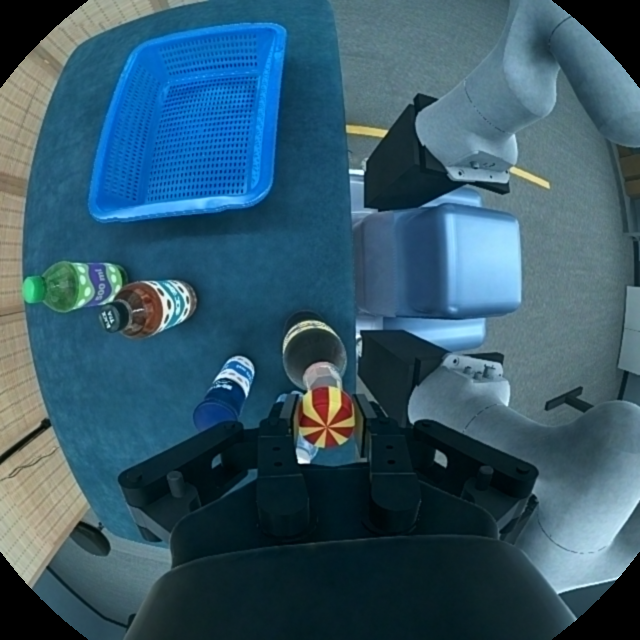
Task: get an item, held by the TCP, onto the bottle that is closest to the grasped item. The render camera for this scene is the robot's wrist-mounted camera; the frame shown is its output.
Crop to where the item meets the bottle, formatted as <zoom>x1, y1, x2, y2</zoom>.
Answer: <zoom>250, 340, 370, 460</zoom>
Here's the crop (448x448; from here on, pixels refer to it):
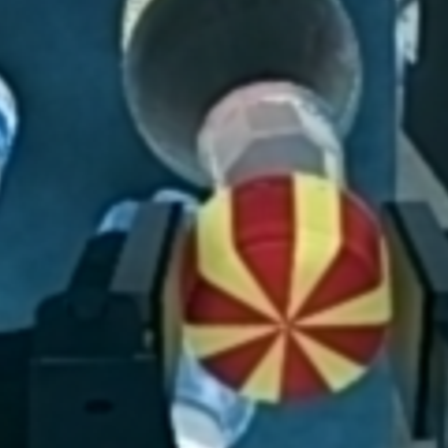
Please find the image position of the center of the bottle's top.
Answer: (282, 186)
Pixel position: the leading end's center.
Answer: (283, 263)
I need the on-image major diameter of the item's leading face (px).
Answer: 204 px
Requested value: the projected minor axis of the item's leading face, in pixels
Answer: 173 px
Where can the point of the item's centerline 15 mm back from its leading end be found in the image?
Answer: (286, 314)
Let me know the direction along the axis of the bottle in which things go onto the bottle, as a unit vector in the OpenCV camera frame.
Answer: [-0.12, -0.15, 0.98]
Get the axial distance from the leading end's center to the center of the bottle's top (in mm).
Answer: 38.9 mm
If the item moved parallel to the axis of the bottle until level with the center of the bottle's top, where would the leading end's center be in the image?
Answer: (255, 169)
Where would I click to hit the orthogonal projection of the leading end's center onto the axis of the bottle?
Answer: (316, 282)
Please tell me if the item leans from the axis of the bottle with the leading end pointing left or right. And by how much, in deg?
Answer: Right, 7°
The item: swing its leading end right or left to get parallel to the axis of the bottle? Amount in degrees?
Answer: Left, 7°
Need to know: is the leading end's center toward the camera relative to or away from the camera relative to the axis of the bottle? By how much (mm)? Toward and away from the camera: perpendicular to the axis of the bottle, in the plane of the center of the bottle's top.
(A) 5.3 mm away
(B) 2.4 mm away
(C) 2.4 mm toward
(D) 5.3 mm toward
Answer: D
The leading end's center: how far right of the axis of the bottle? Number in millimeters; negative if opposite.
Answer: -3.9
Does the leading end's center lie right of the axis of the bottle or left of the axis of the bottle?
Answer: Left
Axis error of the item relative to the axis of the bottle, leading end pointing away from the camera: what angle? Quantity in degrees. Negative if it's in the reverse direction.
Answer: 0
